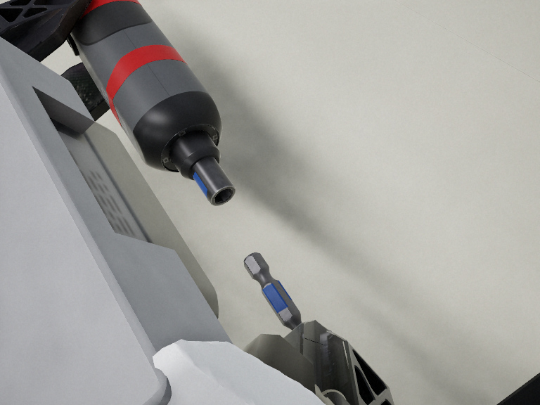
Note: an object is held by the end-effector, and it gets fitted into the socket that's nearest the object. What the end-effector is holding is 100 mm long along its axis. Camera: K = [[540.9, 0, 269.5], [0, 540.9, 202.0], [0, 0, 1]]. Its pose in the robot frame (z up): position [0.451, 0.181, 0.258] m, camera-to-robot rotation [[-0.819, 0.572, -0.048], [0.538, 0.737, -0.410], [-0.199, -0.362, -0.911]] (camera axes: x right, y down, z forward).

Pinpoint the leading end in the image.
(250,257)
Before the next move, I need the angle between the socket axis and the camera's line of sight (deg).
60 deg
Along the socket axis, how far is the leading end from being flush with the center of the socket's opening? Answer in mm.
22.7 mm
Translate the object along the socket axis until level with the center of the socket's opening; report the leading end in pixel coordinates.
(217,208)
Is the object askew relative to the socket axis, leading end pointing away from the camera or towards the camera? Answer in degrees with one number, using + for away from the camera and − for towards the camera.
-1
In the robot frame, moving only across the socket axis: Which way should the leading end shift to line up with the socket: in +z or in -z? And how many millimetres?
+z, 5.0 mm
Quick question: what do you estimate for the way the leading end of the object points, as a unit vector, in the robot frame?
[0.00, -1.00, -0.03]
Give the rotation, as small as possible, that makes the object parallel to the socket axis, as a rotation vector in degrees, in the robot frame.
[1, 0, 0]
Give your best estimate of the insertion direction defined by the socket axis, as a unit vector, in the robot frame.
[0.00, -1.00, -0.04]
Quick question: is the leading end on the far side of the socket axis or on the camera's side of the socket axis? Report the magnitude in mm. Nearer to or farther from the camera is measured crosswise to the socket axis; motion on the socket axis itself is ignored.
far side, 5.1 mm
